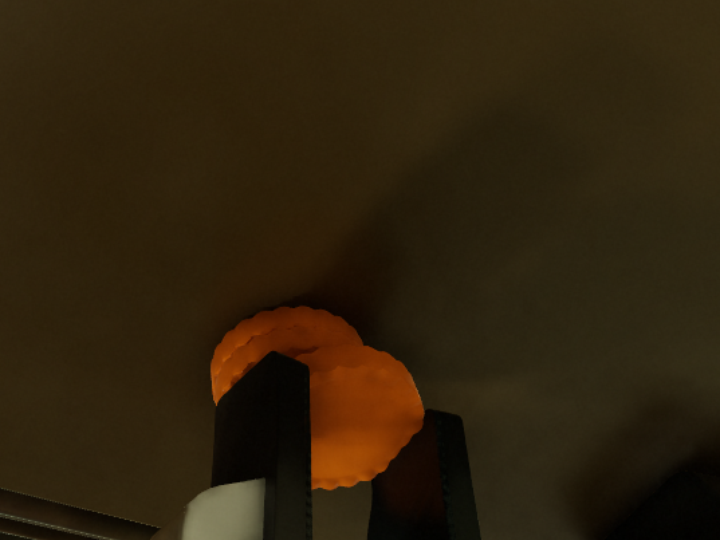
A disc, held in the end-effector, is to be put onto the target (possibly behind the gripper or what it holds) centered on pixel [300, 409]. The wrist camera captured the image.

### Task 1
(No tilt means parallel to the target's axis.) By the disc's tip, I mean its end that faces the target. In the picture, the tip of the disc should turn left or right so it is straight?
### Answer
right

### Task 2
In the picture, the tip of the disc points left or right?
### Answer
left

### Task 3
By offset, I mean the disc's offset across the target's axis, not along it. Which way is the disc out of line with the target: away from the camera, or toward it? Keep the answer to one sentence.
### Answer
It is out of line toward the camera.

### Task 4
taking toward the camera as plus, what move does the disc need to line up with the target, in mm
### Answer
-2 mm

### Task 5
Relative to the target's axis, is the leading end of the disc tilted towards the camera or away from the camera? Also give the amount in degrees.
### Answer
away, 2 degrees

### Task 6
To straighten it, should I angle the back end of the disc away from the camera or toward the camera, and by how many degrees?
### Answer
Away from the camera, 2 degrees
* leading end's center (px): (333, 408)
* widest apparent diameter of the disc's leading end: 168 px
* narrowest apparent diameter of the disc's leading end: 118 px
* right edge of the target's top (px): (380, 393)
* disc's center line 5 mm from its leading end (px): (339, 427)
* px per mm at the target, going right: 5.1
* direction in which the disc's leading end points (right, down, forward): [-0.22, -0.68, 0.70]
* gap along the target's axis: 4 mm
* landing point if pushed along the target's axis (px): (330, 394)
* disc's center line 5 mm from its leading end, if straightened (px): (338, 428)
